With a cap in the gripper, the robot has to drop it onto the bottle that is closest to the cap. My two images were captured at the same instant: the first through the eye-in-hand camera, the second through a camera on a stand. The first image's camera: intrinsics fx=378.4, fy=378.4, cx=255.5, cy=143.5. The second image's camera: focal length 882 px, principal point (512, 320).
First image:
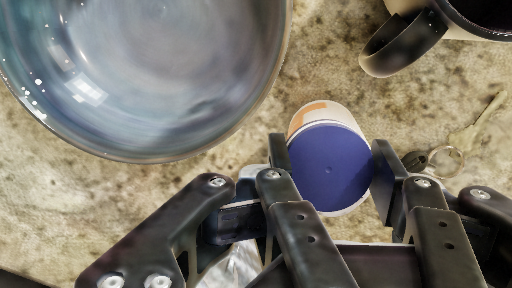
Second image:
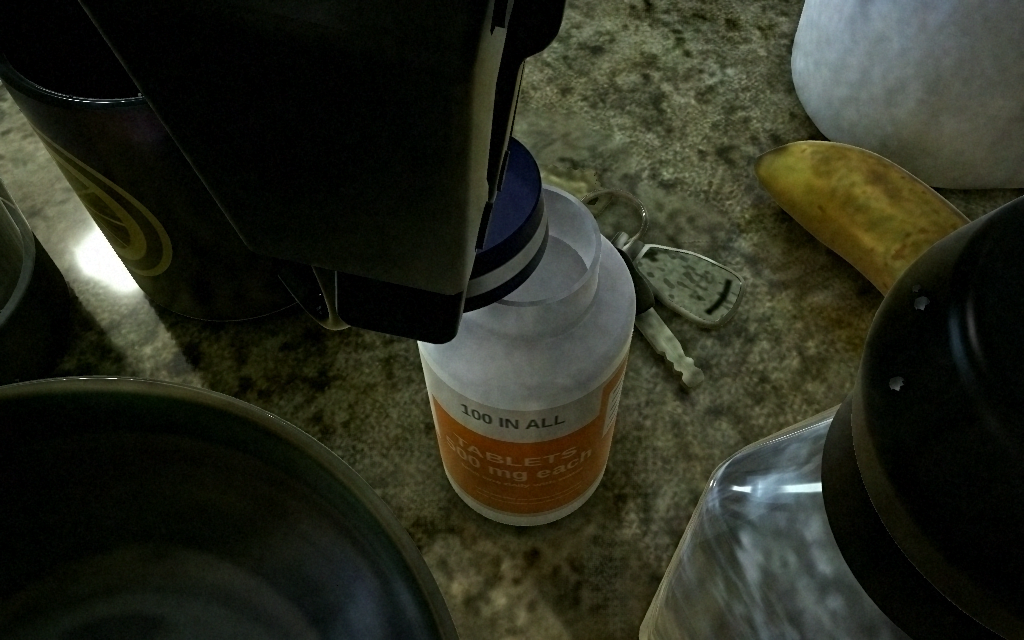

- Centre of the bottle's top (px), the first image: (331, 187)
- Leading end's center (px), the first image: (323, 161)
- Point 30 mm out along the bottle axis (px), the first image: (336, 216)
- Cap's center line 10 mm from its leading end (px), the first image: (327, 167)
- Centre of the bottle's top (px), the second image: (523, 241)
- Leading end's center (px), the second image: (446, 237)
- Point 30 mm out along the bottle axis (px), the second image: (522, 137)
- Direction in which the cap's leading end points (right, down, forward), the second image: [0.08, 0.62, 0.78]
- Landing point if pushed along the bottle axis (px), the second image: (448, 252)
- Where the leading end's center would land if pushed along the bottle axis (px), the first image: (323, 158)
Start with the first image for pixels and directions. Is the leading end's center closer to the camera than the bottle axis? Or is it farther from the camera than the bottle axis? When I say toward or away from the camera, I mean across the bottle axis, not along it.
Closer
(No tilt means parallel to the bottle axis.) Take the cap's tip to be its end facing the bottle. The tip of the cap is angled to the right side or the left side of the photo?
It is angled to the left side.
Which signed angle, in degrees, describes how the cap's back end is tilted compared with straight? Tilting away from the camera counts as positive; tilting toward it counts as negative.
-4°
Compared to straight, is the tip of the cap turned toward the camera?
No
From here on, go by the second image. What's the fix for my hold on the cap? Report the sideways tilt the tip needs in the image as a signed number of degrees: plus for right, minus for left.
-4°
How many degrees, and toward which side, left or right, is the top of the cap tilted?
4 degrees, left
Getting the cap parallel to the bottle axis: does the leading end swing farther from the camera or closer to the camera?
Farther
